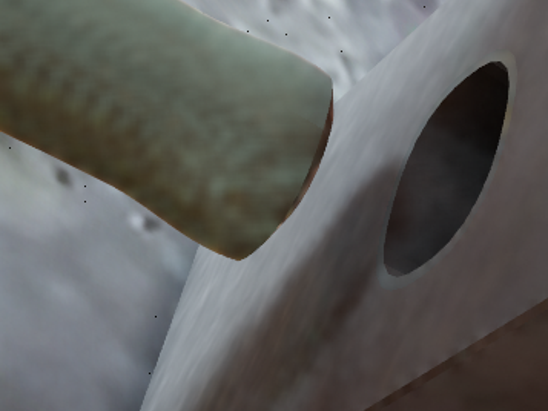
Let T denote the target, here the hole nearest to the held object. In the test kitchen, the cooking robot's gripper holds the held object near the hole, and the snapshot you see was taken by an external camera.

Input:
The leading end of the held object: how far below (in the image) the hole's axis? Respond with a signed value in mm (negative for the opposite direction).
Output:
+9.8
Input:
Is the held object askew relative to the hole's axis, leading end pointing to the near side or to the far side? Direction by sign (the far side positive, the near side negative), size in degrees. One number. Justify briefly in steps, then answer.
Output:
Leading end at (292, 173)
20 mm back along its center line: (139, 89)
If it were straight, that would be at (140, 87)
The difference has a component of 0.1 px to the far side
At about 1.37 px/mm, that's 0.1 / 1.37 = 0.1 mm
Its tail end leans asin(0.1 / 20) = 0° that way
Answer: 0
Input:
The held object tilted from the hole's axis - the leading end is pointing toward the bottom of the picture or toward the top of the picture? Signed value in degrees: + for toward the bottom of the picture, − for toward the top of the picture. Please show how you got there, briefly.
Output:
Leading end at (292, 173)
20 mm back along its center line: (139, 89)
If it were straight, that would be at (140, 87)
The difference has a component of 1.5 px toward the bottom of the picture
At about 8.86 px/mm, that's 1.5 / 8.86 = 0.2 mm
Its tail end leans asin(0.2 / 20) = 1° that way, so its leading end points toward the top of the picture
Answer: -1
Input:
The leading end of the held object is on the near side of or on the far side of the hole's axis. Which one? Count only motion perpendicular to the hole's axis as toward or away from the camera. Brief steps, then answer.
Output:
Leading end at (292, 173), hole at (445, 166)
Gap along the axis ≈ 11.7 mm
Pushed straight in, it lands at (374, 219)
Its miss has a component of 34.5 px to the far side
Scale that way ≈ 2.86 px/mm
Offset = 34.5 / 2.86 = 12.1 mm
Answer: far side
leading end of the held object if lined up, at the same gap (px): (361, 115)
